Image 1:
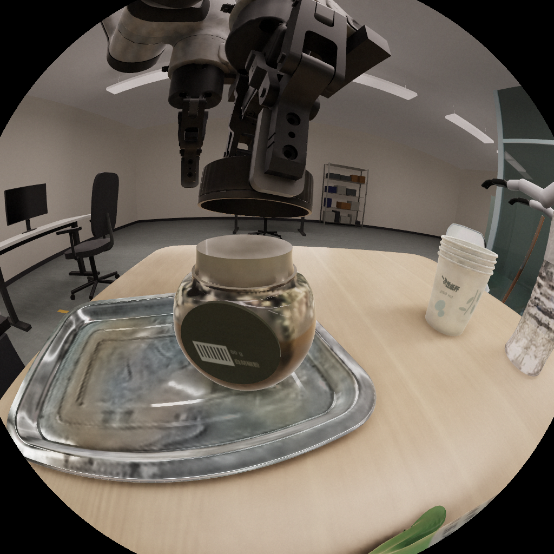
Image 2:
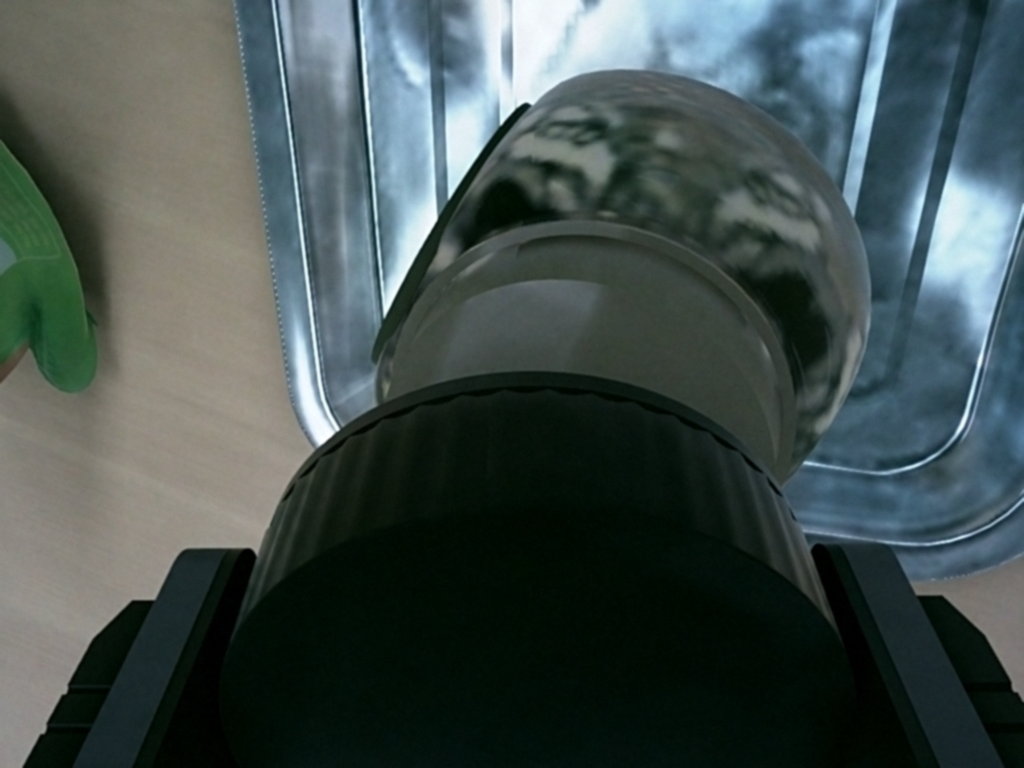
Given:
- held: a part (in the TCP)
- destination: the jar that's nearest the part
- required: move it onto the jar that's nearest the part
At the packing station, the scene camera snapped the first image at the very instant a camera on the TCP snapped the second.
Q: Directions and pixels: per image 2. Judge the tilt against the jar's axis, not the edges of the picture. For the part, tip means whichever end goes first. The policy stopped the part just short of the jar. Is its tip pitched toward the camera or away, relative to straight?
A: Its tip is pitched toward the camera.
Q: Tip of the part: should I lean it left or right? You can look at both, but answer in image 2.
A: Right.
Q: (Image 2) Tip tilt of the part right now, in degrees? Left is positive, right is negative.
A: +14°
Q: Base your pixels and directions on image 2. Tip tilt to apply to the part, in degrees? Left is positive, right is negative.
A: -14°
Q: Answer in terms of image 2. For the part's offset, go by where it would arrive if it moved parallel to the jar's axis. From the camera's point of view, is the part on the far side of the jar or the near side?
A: The far side
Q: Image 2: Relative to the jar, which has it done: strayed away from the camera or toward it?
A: away
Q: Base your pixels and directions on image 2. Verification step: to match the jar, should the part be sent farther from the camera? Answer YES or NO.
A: NO
